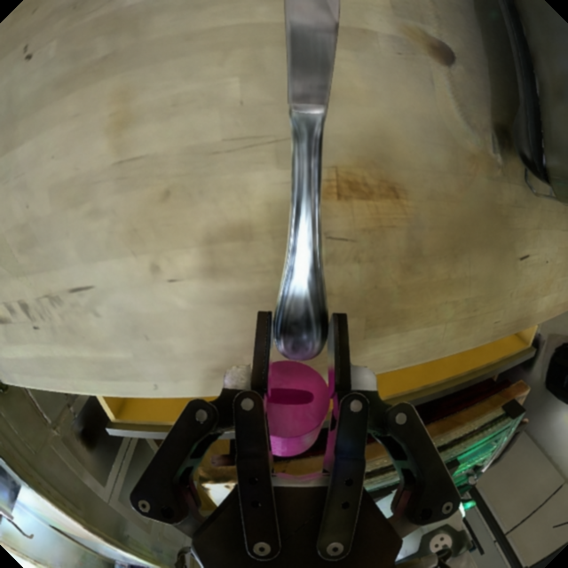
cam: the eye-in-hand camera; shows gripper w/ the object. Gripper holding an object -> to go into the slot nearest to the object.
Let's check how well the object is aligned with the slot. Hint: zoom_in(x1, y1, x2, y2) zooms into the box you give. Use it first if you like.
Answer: zoom_in(140, 110, 440, 410)
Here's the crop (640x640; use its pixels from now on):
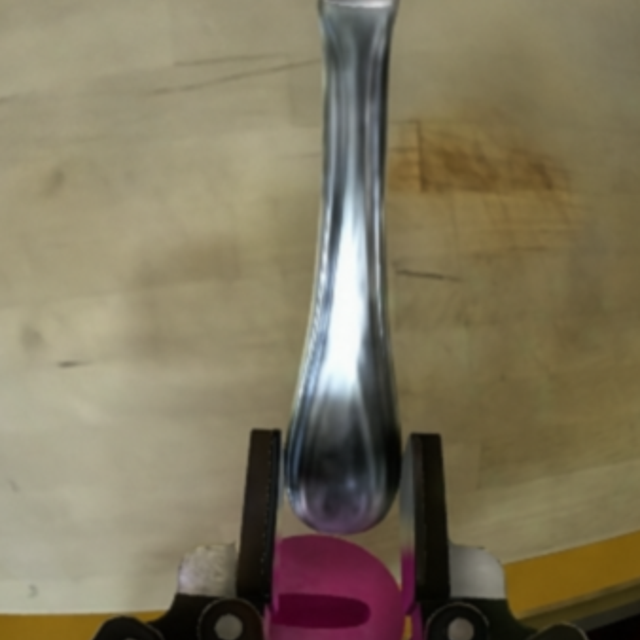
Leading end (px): [338, 532]
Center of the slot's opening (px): [312, 610]
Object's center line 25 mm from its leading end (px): [343, 455]
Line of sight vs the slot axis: 24 degrees
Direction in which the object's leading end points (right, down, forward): [-0.01, 0.89, 0.46]
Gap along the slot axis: 21 mm
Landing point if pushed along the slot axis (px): [335, 570]
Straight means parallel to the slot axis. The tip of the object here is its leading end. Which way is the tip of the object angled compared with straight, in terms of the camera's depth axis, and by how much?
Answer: Toward the camera, 14°
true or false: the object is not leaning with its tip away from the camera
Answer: true
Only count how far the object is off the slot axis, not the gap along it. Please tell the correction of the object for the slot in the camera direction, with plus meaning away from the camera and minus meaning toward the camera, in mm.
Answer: -13 mm
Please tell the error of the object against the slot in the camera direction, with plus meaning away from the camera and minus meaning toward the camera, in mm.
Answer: +13 mm
